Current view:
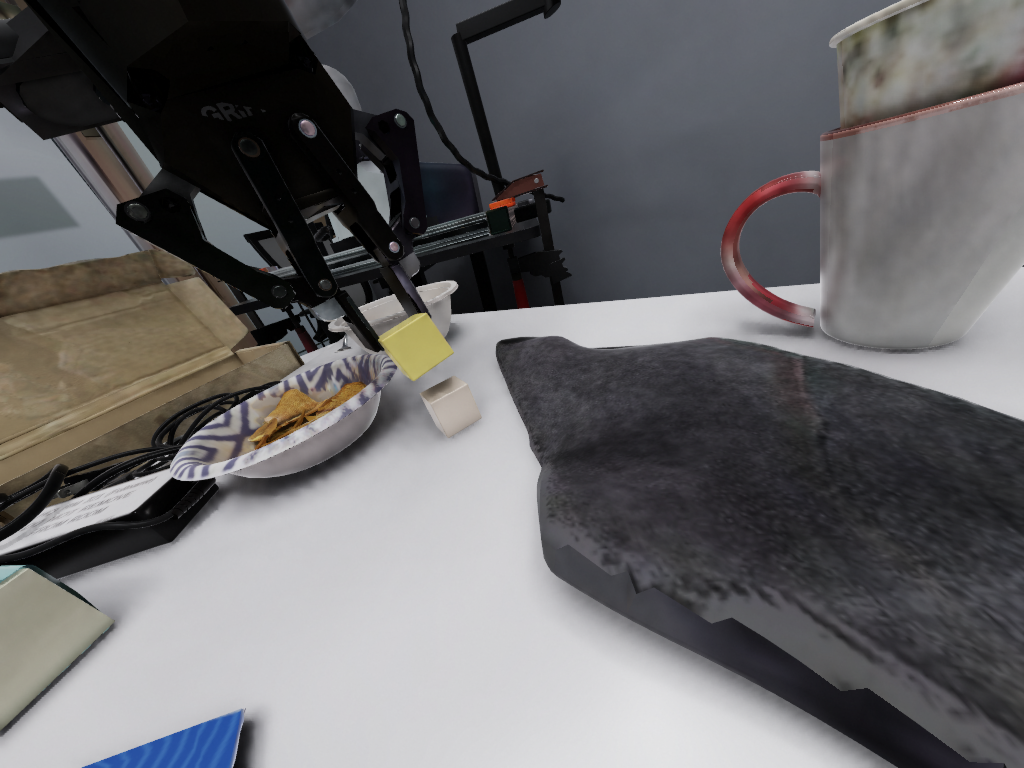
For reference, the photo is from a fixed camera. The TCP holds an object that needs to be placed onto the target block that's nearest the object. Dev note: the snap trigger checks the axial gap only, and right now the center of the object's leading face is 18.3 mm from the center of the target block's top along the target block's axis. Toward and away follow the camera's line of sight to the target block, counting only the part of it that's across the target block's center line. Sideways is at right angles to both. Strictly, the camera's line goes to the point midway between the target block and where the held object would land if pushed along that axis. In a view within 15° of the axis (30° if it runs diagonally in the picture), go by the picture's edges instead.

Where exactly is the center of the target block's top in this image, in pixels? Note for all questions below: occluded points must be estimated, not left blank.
(442, 388)
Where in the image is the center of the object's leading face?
(428, 364)
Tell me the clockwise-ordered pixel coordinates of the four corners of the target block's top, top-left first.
(418, 393), (454, 374), (468, 383), (430, 403)
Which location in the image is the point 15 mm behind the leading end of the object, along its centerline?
(414, 344)
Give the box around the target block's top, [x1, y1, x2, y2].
[418, 374, 468, 403]
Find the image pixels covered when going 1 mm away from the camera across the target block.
0.6
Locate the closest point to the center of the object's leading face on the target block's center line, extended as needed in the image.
(432, 363)
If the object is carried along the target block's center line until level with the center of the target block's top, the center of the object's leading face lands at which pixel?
(439, 389)
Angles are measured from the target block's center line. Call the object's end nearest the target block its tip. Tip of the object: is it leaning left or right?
Right.
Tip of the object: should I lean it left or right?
Left.
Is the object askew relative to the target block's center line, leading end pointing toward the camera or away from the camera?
toward
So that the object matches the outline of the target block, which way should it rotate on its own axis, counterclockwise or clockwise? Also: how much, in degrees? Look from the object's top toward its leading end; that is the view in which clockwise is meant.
1° counterclockwise
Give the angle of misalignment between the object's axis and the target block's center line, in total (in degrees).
13
